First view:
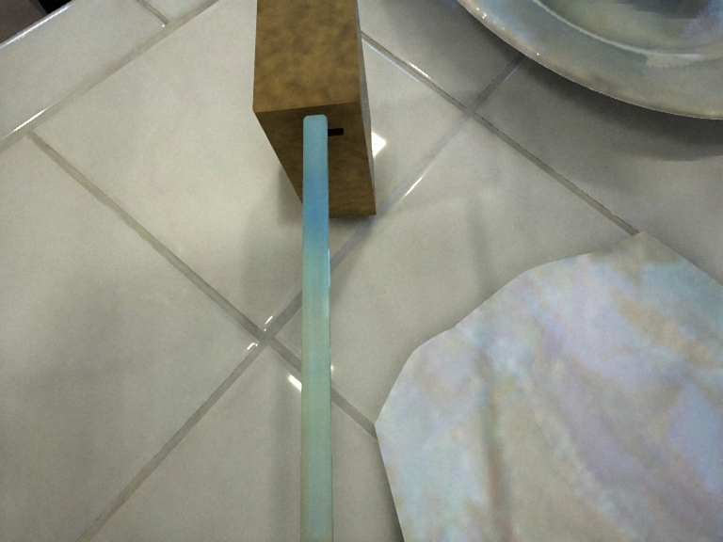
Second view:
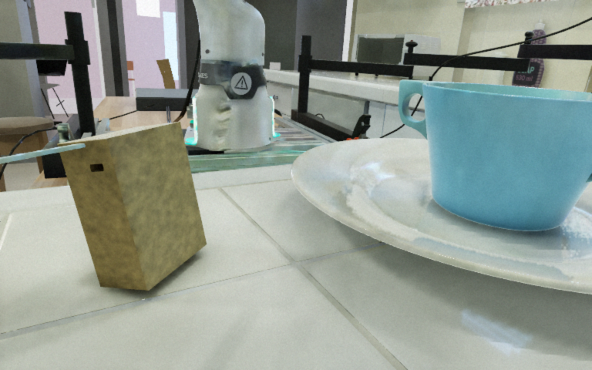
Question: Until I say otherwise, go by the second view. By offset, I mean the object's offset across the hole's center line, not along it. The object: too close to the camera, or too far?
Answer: Too far

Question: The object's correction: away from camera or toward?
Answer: Toward the camera.

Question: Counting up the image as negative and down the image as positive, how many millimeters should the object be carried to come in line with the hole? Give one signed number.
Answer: +8.1 mm

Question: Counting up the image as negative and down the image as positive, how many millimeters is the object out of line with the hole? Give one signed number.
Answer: -8.1 mm

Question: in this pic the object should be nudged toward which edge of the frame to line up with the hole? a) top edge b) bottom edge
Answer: b
